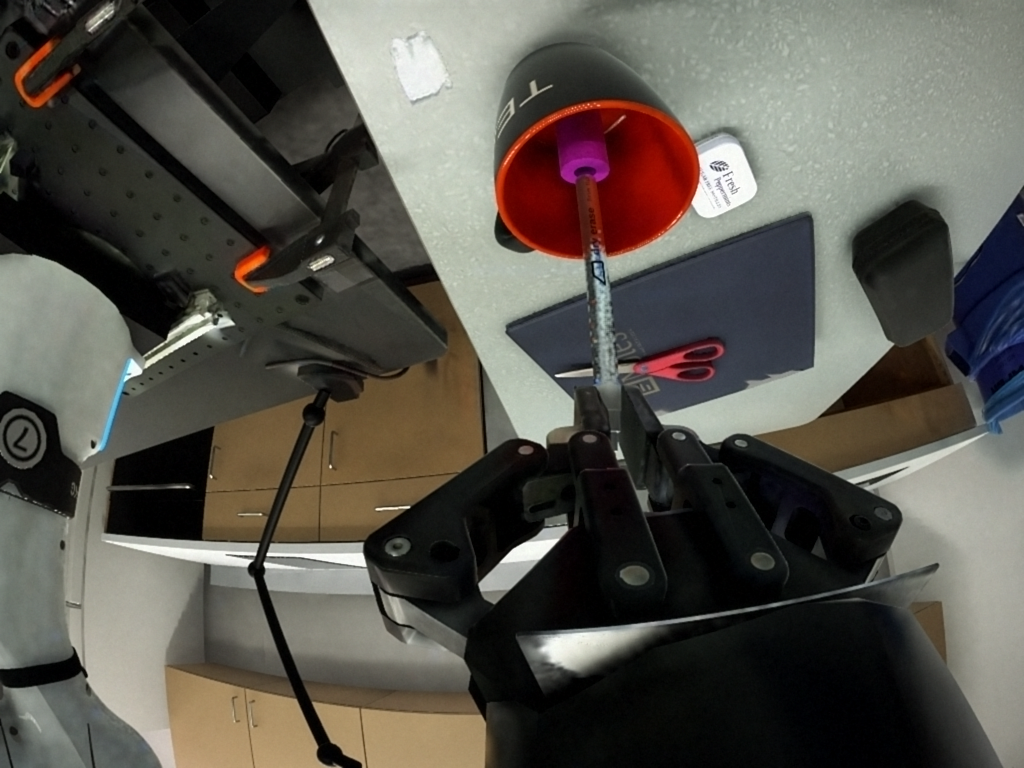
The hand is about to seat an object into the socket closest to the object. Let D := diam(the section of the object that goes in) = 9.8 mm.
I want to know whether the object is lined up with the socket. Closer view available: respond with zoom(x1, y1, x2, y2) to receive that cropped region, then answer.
zoom(520, 130, 640, 250)
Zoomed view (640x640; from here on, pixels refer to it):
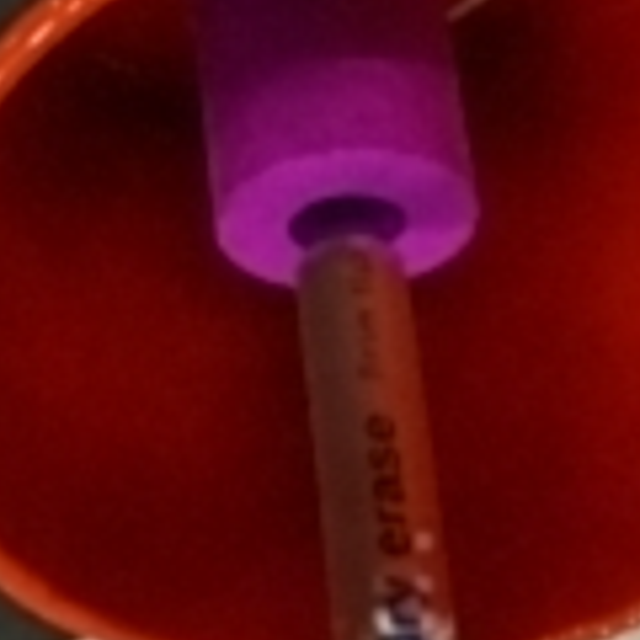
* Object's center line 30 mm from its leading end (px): (384, 546)

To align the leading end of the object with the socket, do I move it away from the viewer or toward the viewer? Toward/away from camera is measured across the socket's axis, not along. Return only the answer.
Away

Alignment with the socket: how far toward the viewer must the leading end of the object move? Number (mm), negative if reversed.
-2.5
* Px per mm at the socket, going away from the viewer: 5.7
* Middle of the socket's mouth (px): (347, 226)
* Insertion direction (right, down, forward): [-0.04, -0.99, 0.09]

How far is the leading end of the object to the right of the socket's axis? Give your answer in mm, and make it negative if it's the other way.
-0.3
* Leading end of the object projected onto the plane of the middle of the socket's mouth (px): (342, 212)
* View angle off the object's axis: 51°

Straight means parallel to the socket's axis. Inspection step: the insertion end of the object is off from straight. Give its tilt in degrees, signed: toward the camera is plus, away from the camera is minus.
-8°

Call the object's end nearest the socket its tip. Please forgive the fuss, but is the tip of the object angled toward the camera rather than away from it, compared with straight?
No
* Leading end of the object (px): (348, 264)
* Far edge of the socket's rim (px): (351, 255)
